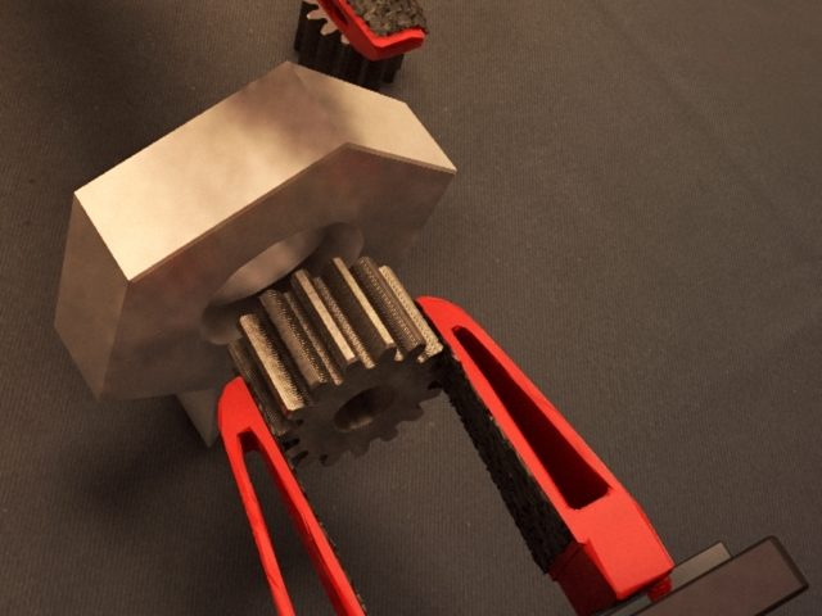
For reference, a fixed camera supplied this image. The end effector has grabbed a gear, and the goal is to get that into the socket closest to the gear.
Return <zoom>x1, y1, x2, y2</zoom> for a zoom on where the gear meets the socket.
<zoom>90, 100, 450, 460</zoom>
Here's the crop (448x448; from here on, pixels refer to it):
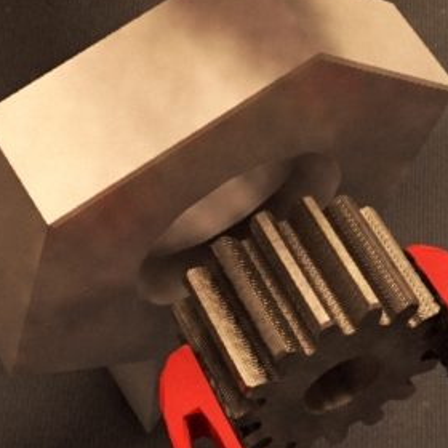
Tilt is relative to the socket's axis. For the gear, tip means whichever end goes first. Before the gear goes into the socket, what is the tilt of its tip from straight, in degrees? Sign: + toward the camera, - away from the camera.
-13°
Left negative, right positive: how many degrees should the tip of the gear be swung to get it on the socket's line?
-3°
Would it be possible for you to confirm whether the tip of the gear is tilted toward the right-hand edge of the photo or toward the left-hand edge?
It is tilted toward the right-hand edge.
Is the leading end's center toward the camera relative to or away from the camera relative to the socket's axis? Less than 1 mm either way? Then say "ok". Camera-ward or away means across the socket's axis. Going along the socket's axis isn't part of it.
toward
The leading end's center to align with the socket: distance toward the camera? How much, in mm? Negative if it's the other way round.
-3.4
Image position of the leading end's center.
x=279, y=276
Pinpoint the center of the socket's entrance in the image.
x=241, y=231
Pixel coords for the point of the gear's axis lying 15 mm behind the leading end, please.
x=316, y=338
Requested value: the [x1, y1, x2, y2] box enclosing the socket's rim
[136, 152, 341, 303]
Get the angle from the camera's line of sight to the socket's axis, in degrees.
68
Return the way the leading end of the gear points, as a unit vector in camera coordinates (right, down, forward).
[-0.48, -0.72, 0.50]
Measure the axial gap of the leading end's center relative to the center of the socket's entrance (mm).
12.7
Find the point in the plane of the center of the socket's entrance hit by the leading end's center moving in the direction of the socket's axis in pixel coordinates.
x=242, y=222
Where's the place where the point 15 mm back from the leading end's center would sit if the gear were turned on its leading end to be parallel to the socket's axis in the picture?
x=323, y=342
